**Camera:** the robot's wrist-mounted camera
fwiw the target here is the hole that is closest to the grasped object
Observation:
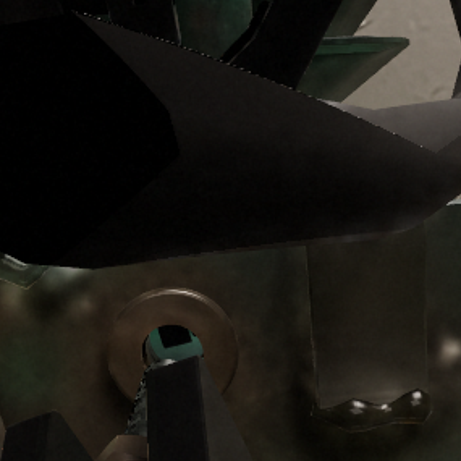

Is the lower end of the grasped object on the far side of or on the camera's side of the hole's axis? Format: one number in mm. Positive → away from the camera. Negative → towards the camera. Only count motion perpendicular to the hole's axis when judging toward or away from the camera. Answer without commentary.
+4.1
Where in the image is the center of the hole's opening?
(171, 354)
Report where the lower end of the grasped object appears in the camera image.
(167, 382)
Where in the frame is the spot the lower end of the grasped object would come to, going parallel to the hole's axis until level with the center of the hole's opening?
(168, 376)
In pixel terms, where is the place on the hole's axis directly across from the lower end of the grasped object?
(170, 360)
